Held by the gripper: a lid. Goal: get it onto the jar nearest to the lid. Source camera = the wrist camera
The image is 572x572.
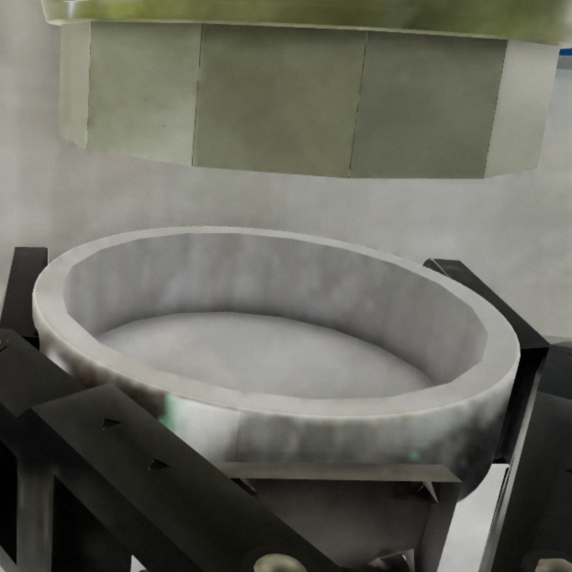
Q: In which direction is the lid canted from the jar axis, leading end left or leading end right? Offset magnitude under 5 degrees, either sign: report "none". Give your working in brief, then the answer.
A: Leading end at (267, 297)
10 mm back along its center line: (259, 353)
If it were straight, that would be at (260, 355)
The difference has a component of 1.4 px left
At about 6.22 px/mm, that's 1.4 / 6.22 = 0.2 mm
Its back end leans asin(0.2 / 10) = 1° that way, so its leading end points right
=> none
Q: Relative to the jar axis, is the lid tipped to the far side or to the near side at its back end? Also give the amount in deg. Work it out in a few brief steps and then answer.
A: Leading end at (267, 297)
10 mm back along its center line: (259, 353)
If it were straight, that would be at (260, 355)
The difference has a component of 1.8 px to the far side
At about 2.09 px/mm, that's 1.8 / 2.09 = 0.9 mm
Its back end leans asin(0.9 / 10) = 5° that way, so its leading end points to the near side
=> Far side, 5 degrees
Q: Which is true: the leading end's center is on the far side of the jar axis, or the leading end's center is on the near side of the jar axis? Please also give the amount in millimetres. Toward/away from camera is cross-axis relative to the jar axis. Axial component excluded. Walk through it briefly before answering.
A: Leading end at (267, 297), jar at (284, 146)
Gap along the axis ≈ 23.8 mm
Pushed straight on, it lands at (284, 146)
Its miss has a component of 0.0 px to the near side
Scale that way ≈ 0.74 px/mm
Offset = 0.0 / 0.74 = 0.0 mm
=> 0.0 mm
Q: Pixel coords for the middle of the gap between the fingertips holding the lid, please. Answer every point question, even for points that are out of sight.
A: (225, 281)
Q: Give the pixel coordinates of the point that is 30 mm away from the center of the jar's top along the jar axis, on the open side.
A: (263, 333)
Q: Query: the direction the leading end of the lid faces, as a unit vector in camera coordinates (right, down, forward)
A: [0.05, -0.92, -0.39]
